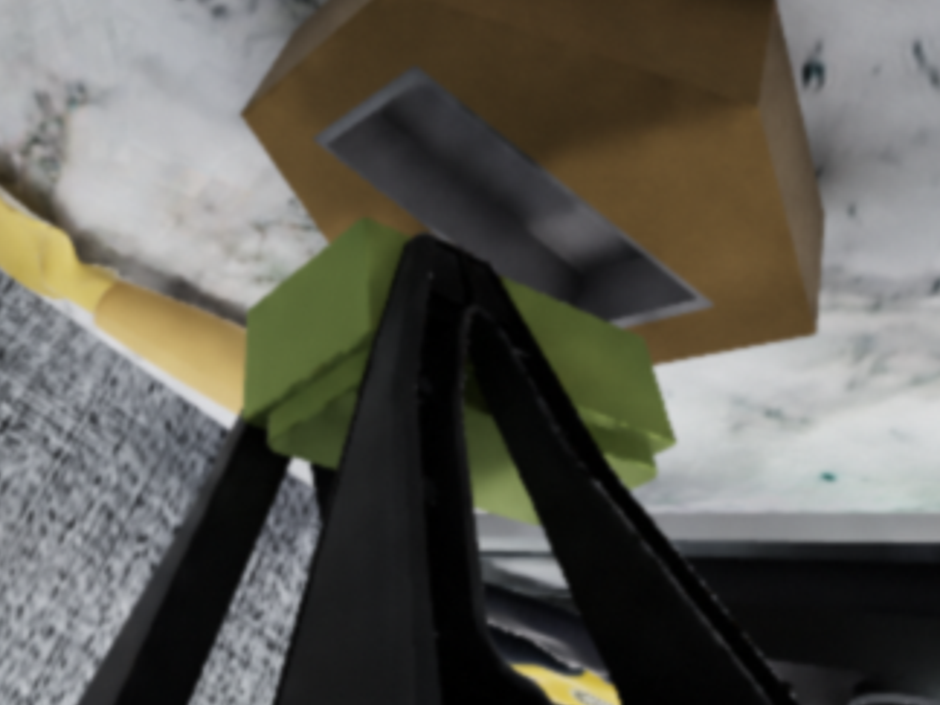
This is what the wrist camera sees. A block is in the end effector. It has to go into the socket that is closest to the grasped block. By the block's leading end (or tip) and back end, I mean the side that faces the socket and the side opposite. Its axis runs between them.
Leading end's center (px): [451, 323]
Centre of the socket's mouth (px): [503, 218]
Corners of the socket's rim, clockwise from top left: [325, 144], [422, 77], [698, 298], [569, 331]
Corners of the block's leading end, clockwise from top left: [245, 310], [363, 214], [645, 337], [517, 406]
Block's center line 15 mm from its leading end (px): [463, 409]
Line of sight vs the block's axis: 61°
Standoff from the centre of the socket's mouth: 23.3 mm
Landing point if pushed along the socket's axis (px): [491, 216]
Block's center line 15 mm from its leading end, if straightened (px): [422, 404]
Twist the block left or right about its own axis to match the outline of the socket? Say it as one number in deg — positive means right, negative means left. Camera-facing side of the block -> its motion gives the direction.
-4
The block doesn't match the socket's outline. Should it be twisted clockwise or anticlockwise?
anticlockwise
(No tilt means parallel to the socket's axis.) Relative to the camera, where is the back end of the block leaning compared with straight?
Toward the camera
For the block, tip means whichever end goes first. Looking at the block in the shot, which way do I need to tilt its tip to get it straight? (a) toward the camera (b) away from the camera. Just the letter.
a
